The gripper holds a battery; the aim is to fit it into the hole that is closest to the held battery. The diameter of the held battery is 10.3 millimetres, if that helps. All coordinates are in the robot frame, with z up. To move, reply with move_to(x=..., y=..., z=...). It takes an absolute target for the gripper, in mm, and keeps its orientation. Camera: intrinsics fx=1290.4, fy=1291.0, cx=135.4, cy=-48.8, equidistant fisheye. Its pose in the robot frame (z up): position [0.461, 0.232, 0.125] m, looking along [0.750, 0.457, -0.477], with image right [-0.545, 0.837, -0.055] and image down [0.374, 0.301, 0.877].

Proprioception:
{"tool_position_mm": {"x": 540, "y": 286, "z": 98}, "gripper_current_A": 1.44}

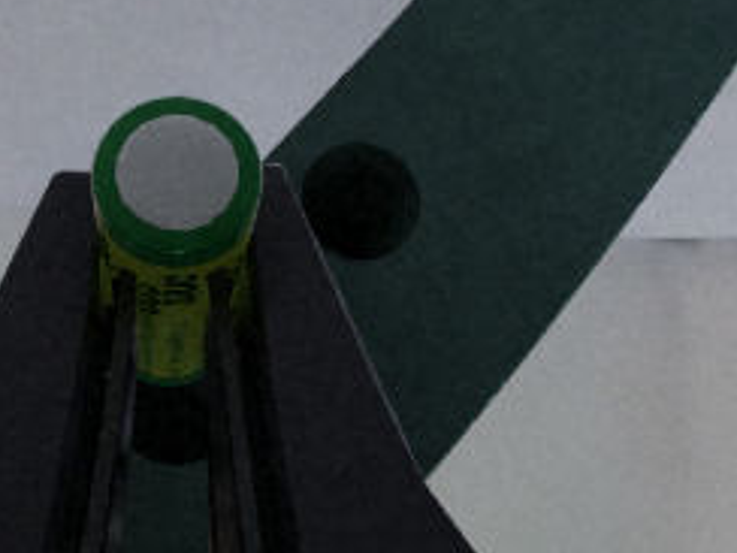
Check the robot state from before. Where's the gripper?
{"x": 540, "y": 286, "z": 98}
